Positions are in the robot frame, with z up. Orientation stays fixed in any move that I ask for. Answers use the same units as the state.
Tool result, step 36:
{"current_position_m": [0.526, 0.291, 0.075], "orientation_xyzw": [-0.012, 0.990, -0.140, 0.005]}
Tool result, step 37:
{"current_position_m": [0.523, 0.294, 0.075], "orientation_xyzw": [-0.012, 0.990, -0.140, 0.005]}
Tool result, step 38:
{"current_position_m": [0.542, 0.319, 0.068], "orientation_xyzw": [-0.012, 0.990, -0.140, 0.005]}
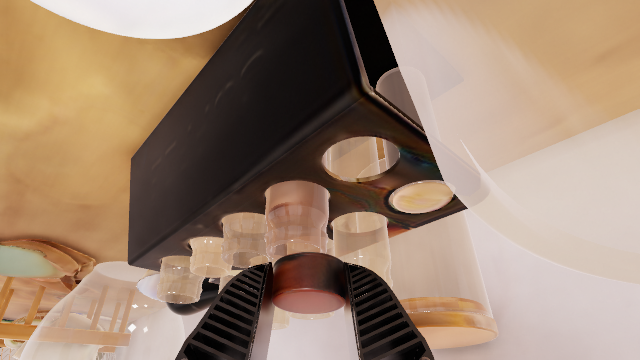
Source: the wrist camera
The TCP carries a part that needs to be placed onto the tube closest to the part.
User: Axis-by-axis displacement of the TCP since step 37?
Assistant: [0.019, 0.025, -0.007]
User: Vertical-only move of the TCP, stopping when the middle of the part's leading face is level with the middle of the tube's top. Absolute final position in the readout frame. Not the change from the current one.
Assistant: [0.542, 0.319, 0.062]
